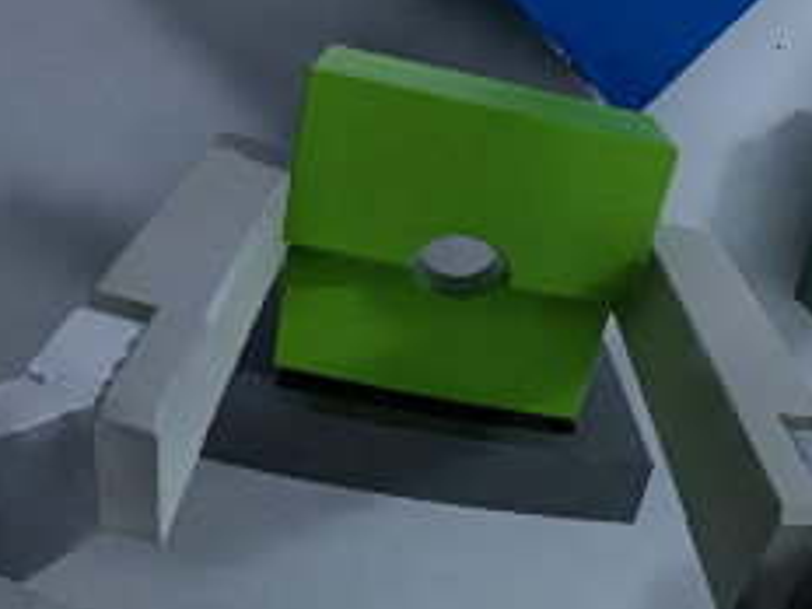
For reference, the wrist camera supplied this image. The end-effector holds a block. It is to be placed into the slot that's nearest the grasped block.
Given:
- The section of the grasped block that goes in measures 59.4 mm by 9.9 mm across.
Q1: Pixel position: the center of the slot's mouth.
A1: (425, 400)

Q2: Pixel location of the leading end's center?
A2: (426, 382)

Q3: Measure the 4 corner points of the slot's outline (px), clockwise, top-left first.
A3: (280, 360), (569, 408), (576, 435), (270, 385)

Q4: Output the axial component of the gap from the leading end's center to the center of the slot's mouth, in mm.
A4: 4.2 mm

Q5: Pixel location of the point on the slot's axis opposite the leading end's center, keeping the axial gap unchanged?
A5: (428, 382)

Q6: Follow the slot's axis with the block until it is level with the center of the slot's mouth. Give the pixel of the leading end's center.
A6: (423, 399)

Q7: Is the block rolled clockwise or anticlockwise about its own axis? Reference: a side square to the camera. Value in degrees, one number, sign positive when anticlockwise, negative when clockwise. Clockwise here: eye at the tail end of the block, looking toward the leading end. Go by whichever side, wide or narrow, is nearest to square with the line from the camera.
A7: +5.1

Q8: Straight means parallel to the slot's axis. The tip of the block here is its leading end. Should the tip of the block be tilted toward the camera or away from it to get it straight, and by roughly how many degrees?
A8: Toward the camera, 3.9°

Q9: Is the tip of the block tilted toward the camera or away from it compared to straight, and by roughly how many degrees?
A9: Away from the camera, 3.9°

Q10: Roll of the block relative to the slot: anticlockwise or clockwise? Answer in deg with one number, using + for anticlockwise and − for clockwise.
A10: +0.4
